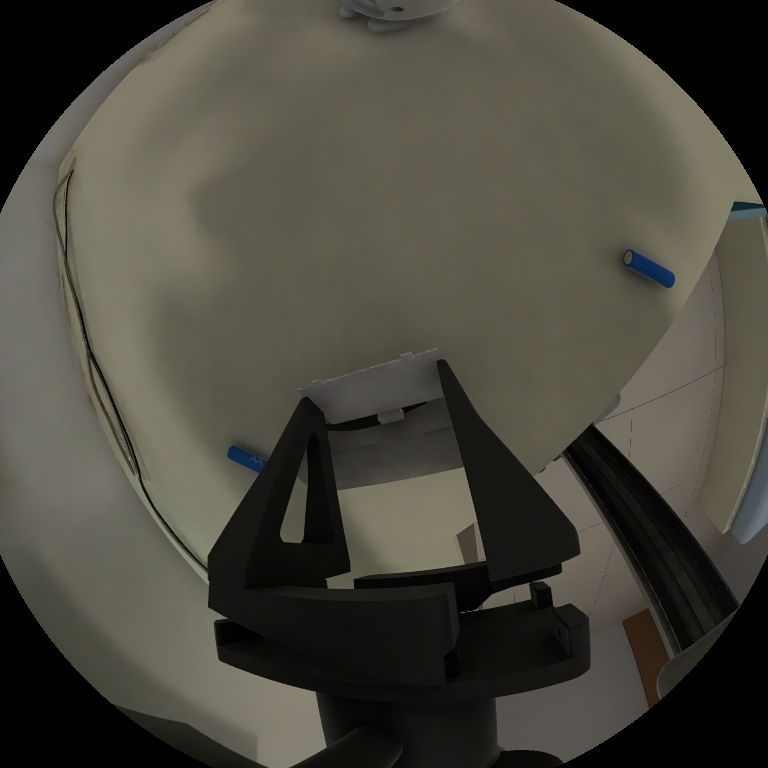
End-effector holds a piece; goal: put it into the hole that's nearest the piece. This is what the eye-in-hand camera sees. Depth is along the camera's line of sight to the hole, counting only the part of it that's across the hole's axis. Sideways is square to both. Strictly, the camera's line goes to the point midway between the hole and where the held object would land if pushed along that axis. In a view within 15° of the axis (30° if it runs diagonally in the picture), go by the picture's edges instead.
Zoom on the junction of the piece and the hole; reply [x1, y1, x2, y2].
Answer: [270, 270, 560, 560]
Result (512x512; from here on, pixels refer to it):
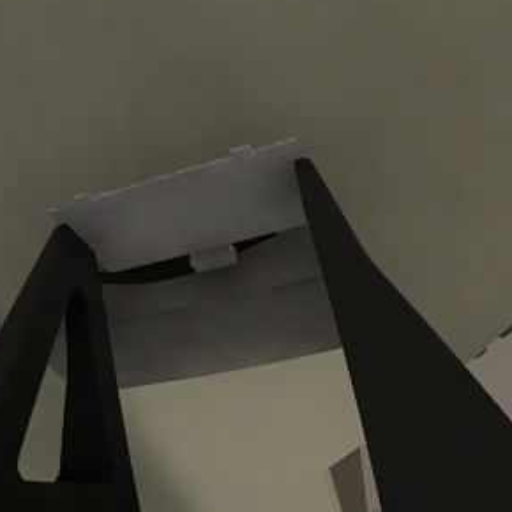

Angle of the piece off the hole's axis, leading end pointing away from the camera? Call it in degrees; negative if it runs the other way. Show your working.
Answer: If it were straight, the piece would be seen about 45° from end-on
It's seen about 34° from end-on
Its tail end leans 45 - 34 = 11° nearer to the camera, so its leading end points further from the camera
Answer: 11

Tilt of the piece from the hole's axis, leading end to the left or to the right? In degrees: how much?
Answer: 5° right

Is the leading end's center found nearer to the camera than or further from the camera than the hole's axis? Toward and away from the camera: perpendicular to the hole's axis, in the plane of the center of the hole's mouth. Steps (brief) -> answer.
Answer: Leading end at x=216, y=260, hole at x=169, y=264
Gap along the axis ≈ 4.4 mm
Pushed straight in, it lands at x=222, y=270
Its miss has a component of 31.0 px nearer to the camera
Scale that way ≈ 2.53 px/mm
Offset = 31.0 / 2.53 = 12.3 mm
Answer: nearer

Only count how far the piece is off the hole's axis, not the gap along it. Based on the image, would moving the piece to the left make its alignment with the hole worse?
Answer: No

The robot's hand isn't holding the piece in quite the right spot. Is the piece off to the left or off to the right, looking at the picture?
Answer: It's off to the right.
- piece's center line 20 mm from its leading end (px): x=189, y=220
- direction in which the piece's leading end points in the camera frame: [0.34, 0.55, 0.76]
